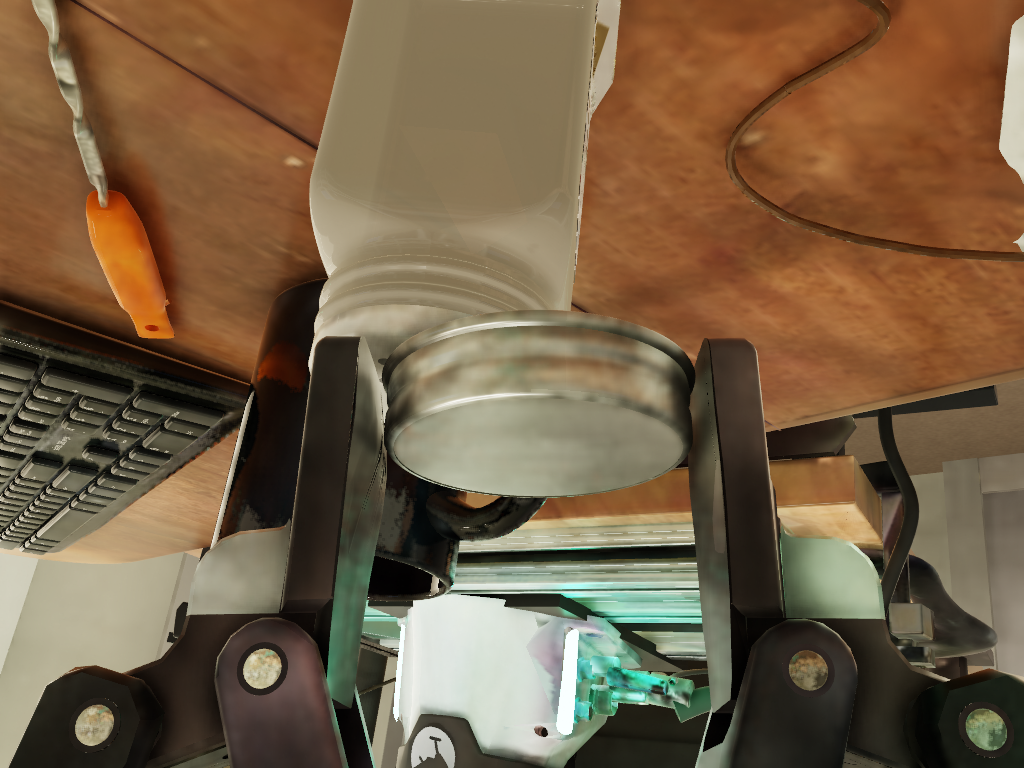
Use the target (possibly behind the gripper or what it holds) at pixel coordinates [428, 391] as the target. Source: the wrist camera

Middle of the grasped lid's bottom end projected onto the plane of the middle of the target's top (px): (540, 361)
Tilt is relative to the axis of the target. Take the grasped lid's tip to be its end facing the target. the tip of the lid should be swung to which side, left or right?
right
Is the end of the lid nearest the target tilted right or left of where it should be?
left
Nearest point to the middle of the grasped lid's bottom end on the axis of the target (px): (425, 409)
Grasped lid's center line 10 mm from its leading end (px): (537, 446)
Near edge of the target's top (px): (429, 337)
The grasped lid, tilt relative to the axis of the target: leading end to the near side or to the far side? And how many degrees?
0.0 degrees
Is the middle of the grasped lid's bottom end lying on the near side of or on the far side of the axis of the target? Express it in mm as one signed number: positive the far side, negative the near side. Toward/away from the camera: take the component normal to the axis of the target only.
-17.0
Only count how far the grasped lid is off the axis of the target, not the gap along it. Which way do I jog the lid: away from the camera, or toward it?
away
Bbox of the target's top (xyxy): [306, 334, 548, 437]
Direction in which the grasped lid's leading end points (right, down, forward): [0.01, -0.91, 0.40]
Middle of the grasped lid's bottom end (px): (537, 380)
